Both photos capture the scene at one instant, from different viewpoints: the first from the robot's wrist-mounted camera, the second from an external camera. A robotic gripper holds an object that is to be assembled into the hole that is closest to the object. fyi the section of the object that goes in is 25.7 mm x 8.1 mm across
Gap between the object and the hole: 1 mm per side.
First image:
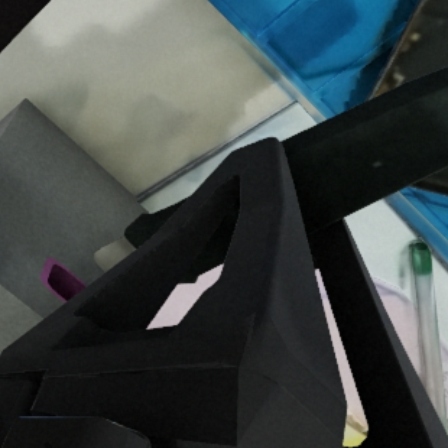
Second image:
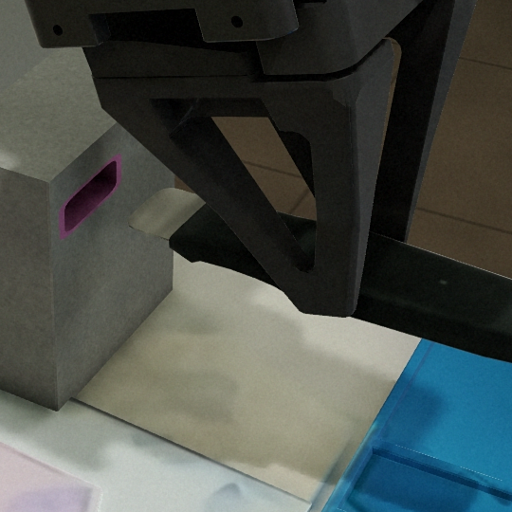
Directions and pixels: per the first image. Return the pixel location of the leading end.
[110, 276]
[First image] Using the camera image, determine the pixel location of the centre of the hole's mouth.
[81, 298]
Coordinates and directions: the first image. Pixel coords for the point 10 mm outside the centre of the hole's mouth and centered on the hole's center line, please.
[103, 284]
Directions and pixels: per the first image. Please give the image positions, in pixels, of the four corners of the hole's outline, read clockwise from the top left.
[54, 260], [114, 310], [109, 335], [45, 284]
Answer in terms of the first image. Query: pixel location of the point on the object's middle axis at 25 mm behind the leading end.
[174, 246]
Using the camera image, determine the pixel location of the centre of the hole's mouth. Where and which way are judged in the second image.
[91, 195]
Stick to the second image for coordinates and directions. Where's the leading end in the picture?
[142, 204]
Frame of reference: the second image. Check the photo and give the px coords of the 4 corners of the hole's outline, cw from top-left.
[64, 205], [116, 156], [116, 187], [65, 235]
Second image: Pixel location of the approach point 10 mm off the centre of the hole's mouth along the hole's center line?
[122, 205]
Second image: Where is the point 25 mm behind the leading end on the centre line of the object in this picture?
[221, 229]
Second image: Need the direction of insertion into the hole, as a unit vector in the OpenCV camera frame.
[-0.85, -0.29, 0.44]
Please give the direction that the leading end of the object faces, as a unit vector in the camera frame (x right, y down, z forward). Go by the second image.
[-0.80, -0.28, 0.53]
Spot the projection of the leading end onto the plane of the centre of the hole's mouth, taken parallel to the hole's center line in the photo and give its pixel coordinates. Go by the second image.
[94, 189]
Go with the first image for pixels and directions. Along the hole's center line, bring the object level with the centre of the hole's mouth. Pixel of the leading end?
[77, 297]
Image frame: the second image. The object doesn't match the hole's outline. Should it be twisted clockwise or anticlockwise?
clockwise
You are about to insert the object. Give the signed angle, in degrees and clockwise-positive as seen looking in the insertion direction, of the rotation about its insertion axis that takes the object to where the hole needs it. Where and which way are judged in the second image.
+2.0°
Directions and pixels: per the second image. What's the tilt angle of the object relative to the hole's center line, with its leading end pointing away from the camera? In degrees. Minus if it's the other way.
5.8
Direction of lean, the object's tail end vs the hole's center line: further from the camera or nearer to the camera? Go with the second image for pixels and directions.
nearer
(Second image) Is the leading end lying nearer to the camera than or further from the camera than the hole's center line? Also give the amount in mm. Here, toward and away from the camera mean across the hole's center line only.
1 mm further
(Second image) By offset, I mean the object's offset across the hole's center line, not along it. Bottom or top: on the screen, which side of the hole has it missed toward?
top
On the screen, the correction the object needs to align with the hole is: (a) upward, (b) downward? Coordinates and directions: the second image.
(b) downward
